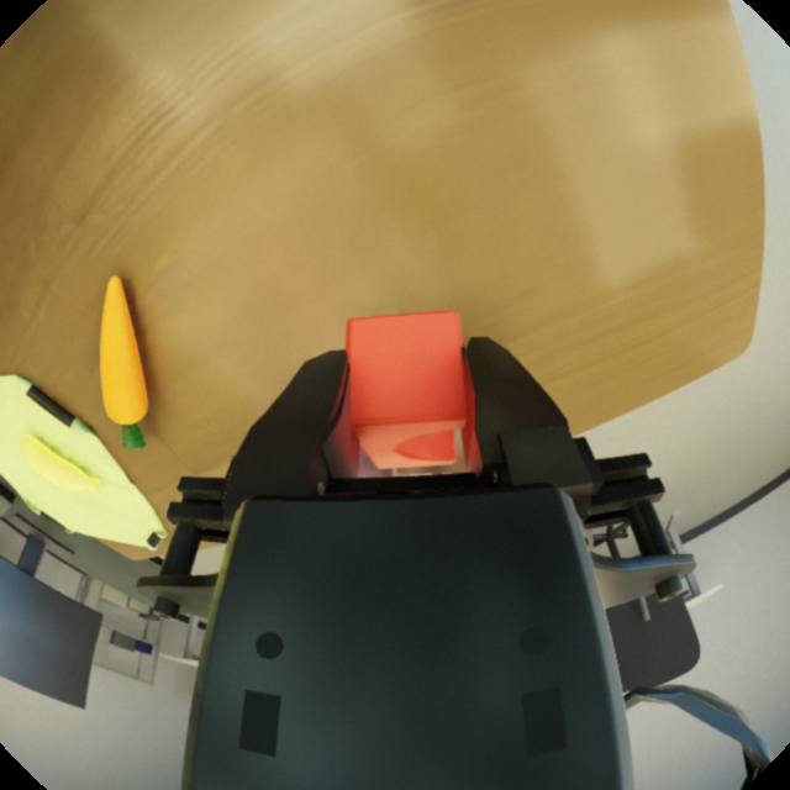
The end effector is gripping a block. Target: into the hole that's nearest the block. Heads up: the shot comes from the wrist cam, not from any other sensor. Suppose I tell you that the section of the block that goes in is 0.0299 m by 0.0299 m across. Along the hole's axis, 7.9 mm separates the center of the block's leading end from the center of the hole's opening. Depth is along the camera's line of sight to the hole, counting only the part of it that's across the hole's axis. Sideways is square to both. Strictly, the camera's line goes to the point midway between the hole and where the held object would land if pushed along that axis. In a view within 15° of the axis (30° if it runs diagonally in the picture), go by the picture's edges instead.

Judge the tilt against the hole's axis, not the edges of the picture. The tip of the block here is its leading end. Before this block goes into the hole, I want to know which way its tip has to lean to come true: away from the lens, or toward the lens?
Toward the lens

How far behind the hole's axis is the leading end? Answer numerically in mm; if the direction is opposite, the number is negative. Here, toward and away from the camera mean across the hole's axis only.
-5

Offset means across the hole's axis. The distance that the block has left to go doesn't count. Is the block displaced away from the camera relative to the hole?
No

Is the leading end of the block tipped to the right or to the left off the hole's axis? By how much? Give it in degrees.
7° right

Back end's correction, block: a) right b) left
a
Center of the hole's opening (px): [436, 433]
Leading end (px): [413, 429]
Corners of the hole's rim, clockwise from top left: [394, 395], [472, 395], [480, 471], [396, 474]
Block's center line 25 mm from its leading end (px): [409, 408]
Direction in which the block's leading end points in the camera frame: [0.10, 0.36, 0.93]
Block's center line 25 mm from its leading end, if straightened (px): [421, 405]
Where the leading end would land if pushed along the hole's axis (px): [411, 436]
